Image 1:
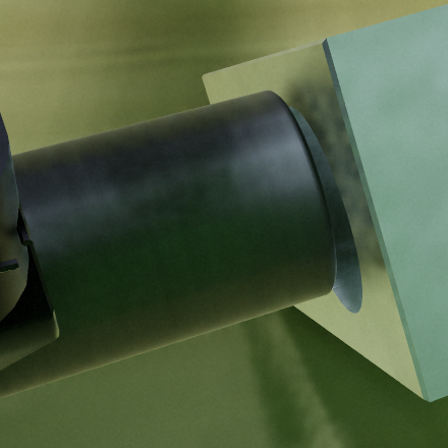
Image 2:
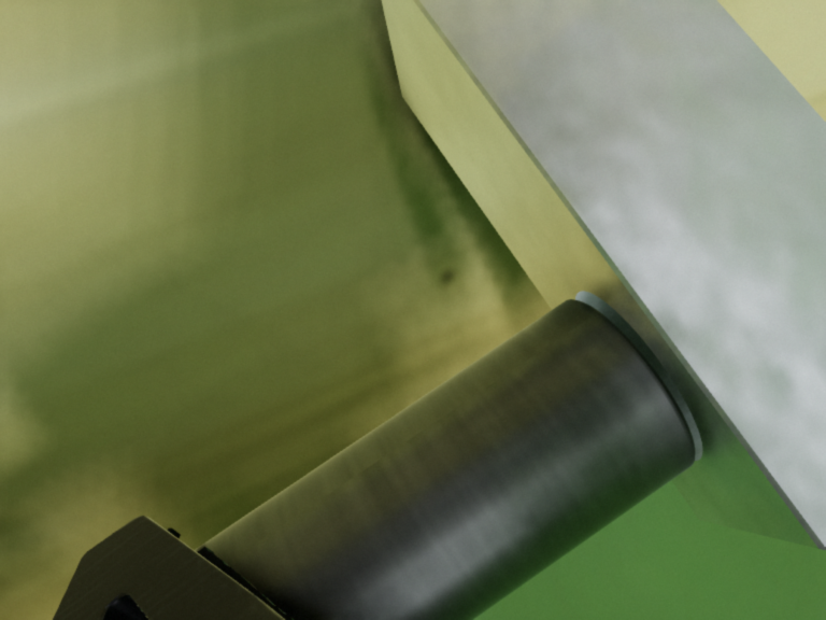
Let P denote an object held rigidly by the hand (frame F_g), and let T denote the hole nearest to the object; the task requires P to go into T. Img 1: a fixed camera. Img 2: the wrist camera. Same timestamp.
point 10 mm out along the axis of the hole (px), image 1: [259, 231]
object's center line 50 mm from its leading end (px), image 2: [365, 559]
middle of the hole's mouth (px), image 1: [320, 211]
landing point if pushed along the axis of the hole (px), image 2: [639, 372]
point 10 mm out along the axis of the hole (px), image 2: [583, 407]
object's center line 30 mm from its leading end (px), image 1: [102, 249]

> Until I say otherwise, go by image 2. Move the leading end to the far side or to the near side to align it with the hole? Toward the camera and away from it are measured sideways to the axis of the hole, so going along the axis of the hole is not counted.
far side

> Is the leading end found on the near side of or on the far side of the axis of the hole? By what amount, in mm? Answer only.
near side, 3.8 mm
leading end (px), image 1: [298, 193]

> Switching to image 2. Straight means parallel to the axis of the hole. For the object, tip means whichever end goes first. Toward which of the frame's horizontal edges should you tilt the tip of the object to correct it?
Toward the bottom edge

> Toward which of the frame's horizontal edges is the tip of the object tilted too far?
Toward the top edge
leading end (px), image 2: [626, 380]
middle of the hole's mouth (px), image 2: [633, 374]

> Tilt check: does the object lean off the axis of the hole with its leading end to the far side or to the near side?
far side
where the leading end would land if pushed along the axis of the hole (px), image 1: [314, 188]

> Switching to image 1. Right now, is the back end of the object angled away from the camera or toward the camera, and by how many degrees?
Toward the camera, 2 degrees

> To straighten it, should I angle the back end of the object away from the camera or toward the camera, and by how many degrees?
Away from the camera, 2 degrees
